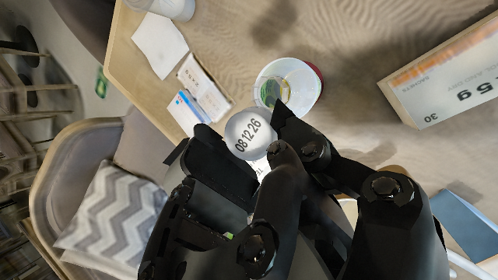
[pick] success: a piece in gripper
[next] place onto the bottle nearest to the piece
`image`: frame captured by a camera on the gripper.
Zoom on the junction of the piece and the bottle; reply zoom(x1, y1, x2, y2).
zoom(180, 20, 350, 190)
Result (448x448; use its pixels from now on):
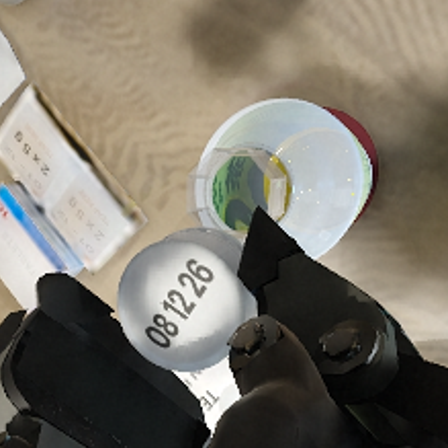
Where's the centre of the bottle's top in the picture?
(228, 196)
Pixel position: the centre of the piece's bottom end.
(203, 288)
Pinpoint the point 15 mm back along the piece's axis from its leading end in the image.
(184, 302)
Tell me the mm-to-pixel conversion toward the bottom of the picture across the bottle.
3.7
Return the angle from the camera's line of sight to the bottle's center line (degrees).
17°
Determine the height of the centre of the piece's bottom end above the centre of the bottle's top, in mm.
15.6 mm
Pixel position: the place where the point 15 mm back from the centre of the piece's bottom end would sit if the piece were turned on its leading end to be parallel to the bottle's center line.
(180, 303)
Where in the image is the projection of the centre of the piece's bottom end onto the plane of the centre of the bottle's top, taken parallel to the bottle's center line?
(221, 276)
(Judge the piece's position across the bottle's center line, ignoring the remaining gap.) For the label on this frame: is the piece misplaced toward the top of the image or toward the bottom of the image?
Bottom
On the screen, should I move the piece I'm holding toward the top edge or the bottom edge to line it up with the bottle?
top
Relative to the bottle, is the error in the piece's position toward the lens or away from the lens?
Away from the lens
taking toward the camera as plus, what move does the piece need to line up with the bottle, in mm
+10.5 mm
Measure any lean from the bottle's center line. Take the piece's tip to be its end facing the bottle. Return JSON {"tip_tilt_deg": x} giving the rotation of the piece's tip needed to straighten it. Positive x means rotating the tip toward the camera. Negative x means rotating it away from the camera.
{"tip_tilt_deg": 3}
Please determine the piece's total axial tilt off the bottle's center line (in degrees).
3°
